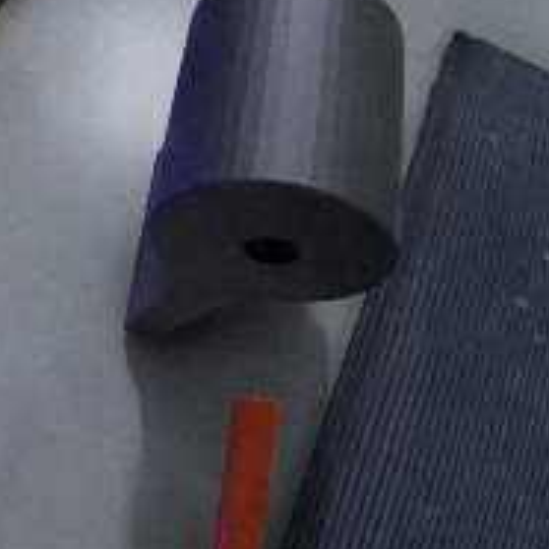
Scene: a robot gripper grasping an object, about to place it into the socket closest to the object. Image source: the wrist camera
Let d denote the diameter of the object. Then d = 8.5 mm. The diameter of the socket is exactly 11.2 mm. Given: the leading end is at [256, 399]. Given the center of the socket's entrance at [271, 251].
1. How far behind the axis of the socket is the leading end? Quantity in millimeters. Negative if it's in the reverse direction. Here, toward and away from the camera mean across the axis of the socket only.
-2.5
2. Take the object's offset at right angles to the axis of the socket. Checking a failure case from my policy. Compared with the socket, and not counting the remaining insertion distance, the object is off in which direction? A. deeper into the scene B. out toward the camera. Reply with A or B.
B
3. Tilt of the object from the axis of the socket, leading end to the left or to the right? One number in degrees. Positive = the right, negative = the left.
+1
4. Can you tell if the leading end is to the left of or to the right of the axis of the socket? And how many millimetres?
right, 0.4 mm
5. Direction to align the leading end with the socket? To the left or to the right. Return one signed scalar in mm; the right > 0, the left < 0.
-0.4
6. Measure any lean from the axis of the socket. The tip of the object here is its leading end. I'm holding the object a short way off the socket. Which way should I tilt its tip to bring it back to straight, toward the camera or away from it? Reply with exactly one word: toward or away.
away
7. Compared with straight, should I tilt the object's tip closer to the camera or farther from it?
Farther from the camera.
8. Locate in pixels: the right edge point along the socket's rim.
[300, 255]
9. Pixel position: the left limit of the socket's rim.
[242, 248]
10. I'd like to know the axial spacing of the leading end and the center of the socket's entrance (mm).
31.4 mm
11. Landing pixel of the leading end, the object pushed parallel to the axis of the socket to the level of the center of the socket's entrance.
[274, 245]
